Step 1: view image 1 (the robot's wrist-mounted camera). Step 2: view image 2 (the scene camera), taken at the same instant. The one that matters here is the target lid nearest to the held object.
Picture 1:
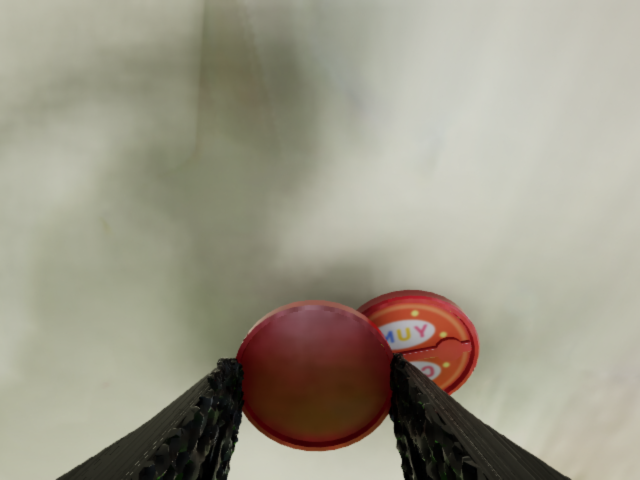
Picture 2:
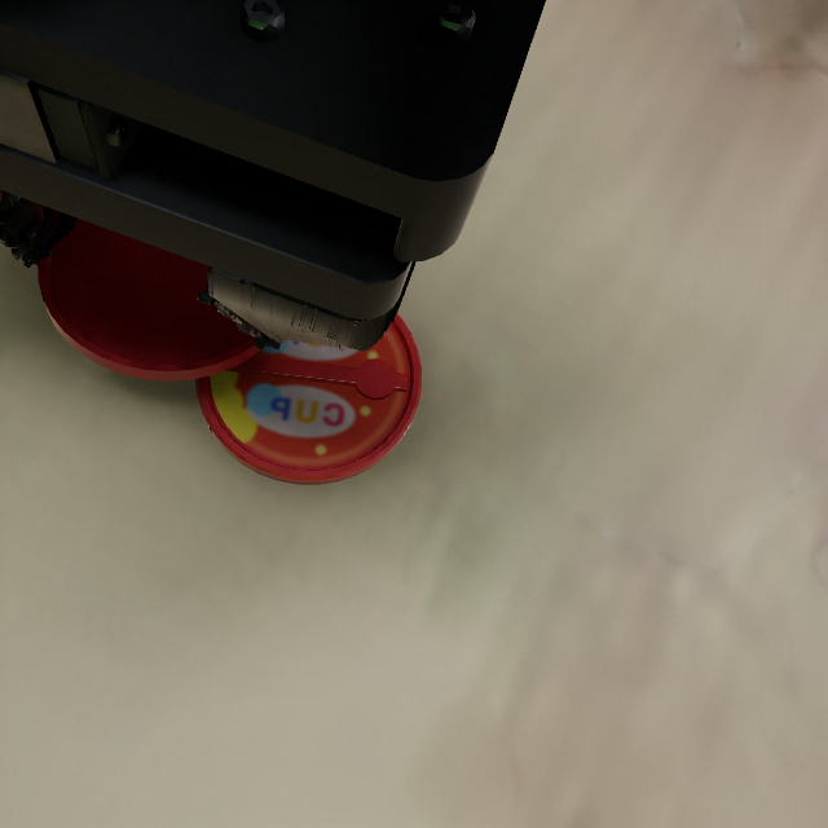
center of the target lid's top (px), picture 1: (408, 357)
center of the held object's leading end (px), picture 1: (315, 373)
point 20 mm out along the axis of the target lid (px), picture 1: (424, 406)
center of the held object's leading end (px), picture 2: (172, 279)
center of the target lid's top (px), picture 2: (310, 370)
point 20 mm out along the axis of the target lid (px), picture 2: (312, 331)
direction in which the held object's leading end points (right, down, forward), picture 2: [-0.19, 0.47, 0.86]
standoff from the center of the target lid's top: 12.0 mm
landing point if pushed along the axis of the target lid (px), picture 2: (179, 305)
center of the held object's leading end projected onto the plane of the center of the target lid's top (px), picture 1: (317, 347)
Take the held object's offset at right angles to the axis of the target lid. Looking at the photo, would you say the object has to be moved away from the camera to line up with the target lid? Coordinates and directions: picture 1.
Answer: Yes
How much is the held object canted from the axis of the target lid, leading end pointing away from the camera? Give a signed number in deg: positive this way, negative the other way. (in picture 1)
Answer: 9
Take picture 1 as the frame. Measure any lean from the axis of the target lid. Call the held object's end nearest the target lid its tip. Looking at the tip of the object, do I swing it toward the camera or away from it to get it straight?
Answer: Toward
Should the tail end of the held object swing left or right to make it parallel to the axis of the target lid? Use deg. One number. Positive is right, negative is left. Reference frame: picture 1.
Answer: -2
